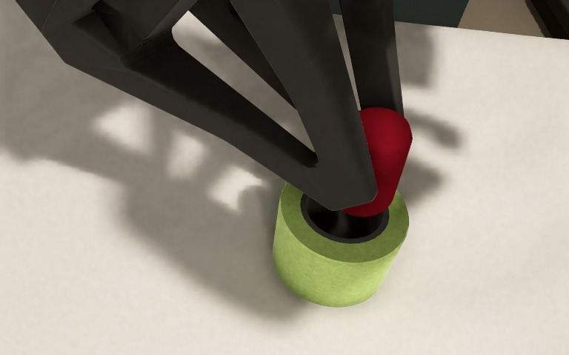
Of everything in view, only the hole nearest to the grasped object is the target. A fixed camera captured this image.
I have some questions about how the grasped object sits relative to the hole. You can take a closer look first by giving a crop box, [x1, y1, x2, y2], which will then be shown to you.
[270, 80, 460, 270]
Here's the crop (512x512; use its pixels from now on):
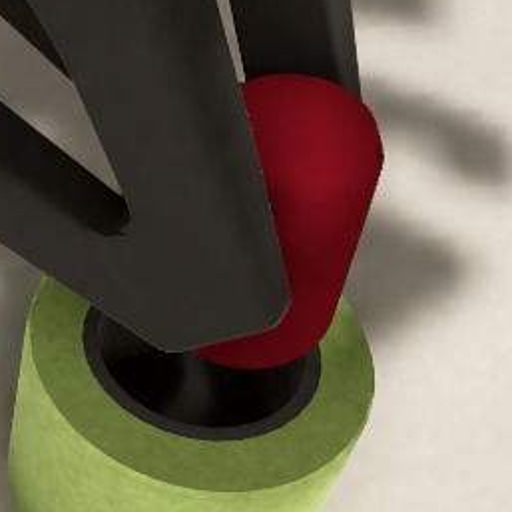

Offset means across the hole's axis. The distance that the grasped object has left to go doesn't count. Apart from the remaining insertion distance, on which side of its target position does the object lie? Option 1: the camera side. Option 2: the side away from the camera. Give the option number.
2

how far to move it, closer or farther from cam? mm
closer, 2 mm

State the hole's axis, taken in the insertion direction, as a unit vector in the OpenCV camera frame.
[-0.10, 0.67, 0.74]

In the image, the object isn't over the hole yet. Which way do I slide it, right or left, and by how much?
Left, 3 mm

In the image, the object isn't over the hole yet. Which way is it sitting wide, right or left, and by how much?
Right, 3 mm

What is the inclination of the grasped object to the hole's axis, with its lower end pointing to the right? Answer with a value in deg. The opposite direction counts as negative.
+2.2

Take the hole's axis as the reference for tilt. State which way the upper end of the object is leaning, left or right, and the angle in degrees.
Left, 2.2 degrees

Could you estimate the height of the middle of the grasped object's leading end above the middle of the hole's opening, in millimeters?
5

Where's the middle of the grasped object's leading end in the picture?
(241,301)

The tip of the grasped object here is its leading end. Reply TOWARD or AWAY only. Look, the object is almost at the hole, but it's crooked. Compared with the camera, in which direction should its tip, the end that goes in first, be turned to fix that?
TOWARD

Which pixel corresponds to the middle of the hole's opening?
(201,341)

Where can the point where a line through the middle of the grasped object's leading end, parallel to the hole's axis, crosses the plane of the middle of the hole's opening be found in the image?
(229,335)

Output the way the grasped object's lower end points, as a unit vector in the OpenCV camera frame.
[-0.05, 0.65, 0.76]

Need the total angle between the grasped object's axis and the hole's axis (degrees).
3.1
